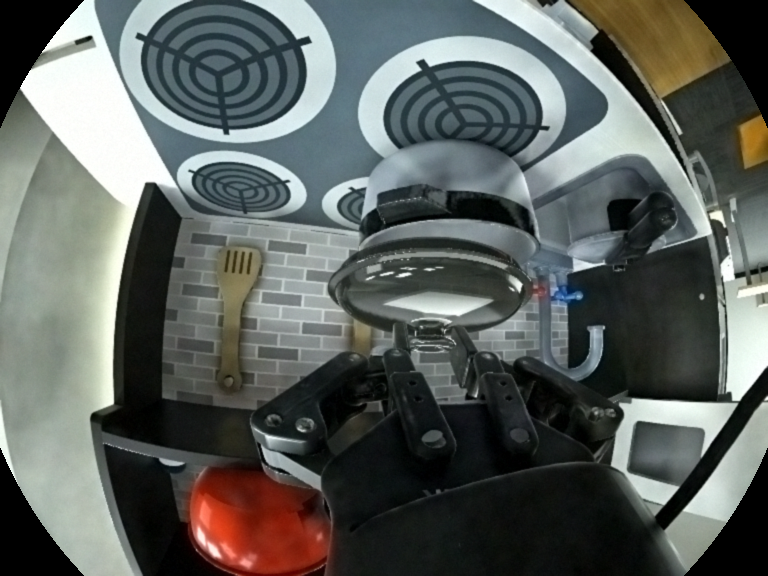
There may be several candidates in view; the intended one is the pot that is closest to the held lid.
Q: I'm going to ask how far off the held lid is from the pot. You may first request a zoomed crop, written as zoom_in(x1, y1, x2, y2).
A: zoom_in(220, 50, 660, 490)
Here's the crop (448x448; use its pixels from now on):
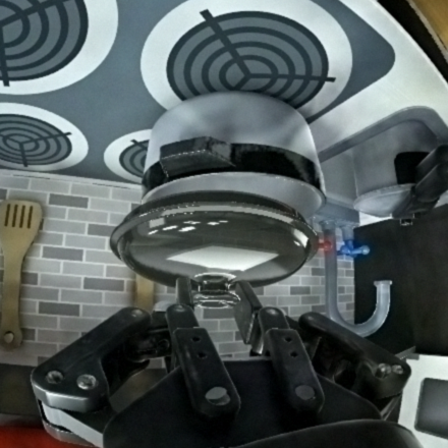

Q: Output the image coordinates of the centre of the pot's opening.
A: (233, 210)

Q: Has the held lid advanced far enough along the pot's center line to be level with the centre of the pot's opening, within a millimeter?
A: no

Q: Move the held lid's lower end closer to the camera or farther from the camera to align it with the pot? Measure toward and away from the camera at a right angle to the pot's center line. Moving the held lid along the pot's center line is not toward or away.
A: farther

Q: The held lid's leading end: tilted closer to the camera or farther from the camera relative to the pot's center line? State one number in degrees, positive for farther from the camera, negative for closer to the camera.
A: 12

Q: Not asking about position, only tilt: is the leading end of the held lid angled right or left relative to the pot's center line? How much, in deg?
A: left, 1°

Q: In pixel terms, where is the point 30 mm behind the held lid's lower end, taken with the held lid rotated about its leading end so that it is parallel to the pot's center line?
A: (213, 290)

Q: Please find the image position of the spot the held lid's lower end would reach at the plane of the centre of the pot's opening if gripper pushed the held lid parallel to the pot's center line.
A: (214, 203)

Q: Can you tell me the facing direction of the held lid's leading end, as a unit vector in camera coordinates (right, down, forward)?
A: [0.06, -0.92, 0.38]

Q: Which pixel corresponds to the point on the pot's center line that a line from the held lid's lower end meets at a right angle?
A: (234, 244)

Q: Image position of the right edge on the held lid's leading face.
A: (305, 239)

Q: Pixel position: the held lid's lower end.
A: (214, 240)
